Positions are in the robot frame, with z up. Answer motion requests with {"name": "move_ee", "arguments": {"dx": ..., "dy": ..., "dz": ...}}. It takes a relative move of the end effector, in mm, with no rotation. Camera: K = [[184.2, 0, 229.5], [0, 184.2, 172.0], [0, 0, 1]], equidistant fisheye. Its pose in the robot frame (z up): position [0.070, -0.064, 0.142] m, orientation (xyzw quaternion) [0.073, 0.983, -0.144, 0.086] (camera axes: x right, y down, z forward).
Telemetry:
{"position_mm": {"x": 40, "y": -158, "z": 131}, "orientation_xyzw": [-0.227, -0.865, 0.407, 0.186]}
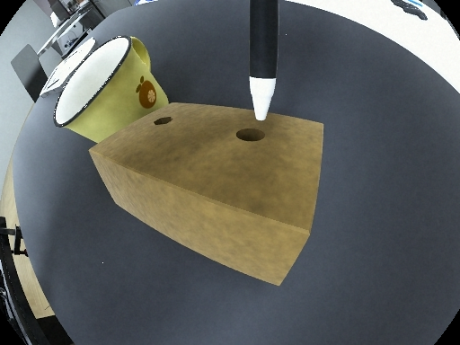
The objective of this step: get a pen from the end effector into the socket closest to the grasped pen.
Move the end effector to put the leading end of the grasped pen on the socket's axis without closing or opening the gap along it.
{"name": "move_ee", "arguments": {"dx": 4, "dy": -1, "dz": 1}}

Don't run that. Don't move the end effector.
{"name": "move_ee", "arguments": {"dx": 0, "dy": 0, "dz": 0}}
